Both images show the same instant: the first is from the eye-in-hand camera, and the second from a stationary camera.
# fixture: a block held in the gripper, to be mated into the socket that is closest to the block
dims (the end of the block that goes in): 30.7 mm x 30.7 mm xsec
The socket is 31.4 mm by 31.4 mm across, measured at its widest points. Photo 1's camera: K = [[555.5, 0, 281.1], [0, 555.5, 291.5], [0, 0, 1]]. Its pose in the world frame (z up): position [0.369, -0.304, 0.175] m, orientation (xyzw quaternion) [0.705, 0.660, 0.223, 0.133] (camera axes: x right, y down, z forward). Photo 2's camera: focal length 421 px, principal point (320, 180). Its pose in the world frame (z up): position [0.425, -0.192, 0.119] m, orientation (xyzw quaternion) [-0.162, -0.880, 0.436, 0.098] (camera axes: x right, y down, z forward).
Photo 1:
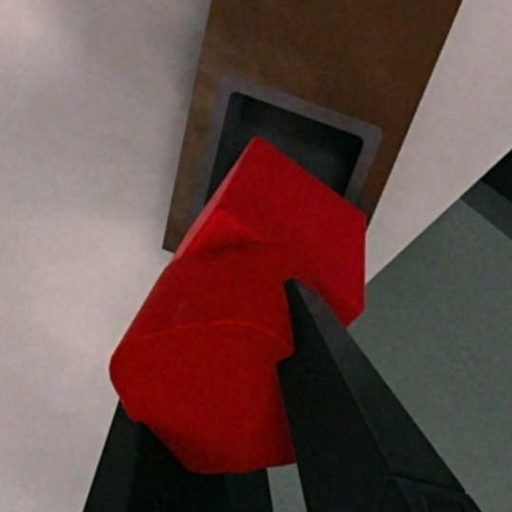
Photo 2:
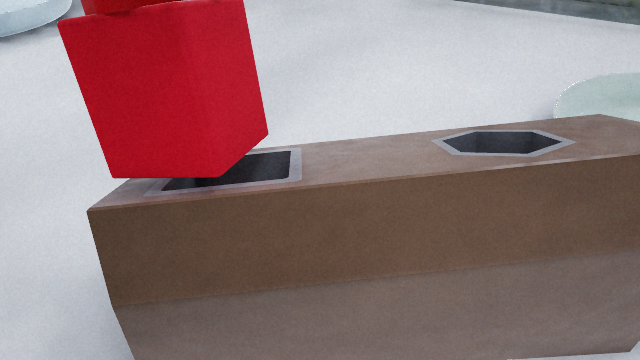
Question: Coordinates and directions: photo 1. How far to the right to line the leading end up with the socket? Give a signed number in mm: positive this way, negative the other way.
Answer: 0
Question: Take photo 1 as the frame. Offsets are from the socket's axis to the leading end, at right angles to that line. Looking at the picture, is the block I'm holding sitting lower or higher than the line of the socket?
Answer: lower
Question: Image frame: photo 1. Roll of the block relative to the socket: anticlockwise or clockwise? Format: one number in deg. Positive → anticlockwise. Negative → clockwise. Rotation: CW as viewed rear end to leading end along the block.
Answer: -19.3
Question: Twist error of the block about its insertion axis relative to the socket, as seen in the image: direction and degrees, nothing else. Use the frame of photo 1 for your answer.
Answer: clockwise 19.3°
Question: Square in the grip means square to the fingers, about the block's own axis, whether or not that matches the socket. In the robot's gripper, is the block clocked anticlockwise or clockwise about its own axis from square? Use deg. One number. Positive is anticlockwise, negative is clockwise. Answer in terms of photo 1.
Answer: 21.2
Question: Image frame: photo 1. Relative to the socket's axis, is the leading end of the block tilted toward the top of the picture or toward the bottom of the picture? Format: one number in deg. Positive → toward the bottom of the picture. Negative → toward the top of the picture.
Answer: -4.5
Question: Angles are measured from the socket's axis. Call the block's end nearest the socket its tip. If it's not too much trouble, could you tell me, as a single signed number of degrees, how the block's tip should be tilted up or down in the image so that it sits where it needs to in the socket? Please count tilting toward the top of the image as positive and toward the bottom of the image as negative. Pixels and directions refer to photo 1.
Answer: -4.5°
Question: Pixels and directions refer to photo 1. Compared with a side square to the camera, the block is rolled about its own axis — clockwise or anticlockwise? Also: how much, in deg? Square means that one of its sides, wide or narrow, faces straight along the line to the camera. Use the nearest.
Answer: 19.0 degrees clockwise
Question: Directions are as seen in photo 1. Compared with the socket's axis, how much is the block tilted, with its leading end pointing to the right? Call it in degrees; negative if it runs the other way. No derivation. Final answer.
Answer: -5.7
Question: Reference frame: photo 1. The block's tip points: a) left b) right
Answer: a
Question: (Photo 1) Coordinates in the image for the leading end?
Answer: (274, 225)
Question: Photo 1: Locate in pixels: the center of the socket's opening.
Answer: (278, 179)
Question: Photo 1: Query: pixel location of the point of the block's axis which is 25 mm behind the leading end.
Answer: (256, 282)
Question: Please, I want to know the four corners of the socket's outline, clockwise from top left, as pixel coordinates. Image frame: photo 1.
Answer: (231, 89), (365, 138), (319, 259), (202, 215)
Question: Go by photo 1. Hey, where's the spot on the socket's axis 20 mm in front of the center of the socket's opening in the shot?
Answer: (254, 208)
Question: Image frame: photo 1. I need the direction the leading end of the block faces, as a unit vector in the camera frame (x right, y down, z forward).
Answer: [0.13, -0.55, 0.83]
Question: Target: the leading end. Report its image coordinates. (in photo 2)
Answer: (196, 154)
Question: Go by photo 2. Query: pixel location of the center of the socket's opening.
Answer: (233, 168)
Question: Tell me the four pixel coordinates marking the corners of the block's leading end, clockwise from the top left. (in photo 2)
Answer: (109, 179), (179, 137), (270, 133), (219, 178)
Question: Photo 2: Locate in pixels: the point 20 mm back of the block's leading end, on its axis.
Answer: (176, 79)
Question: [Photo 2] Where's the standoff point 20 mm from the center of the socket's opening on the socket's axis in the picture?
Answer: (222, 95)
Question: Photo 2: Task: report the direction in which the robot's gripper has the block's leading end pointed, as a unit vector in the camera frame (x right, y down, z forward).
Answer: [0.13, 0.91, 0.40]
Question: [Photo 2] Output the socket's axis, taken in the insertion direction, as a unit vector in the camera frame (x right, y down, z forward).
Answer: [0.09, 0.95, 0.29]
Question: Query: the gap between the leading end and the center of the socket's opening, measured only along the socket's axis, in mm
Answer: 5
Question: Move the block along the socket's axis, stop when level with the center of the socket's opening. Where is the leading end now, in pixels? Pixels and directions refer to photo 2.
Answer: (199, 174)
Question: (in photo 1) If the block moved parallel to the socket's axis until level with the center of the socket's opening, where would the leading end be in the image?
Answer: (279, 216)
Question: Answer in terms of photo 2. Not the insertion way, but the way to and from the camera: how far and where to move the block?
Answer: 1 mm farther from the camera
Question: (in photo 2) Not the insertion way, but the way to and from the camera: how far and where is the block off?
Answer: 1 mm too close to the camera
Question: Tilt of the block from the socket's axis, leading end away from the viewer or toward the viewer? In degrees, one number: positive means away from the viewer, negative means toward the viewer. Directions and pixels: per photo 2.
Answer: 6.0
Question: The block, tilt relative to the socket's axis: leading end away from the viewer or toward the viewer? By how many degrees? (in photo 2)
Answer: 6.0 degrees away
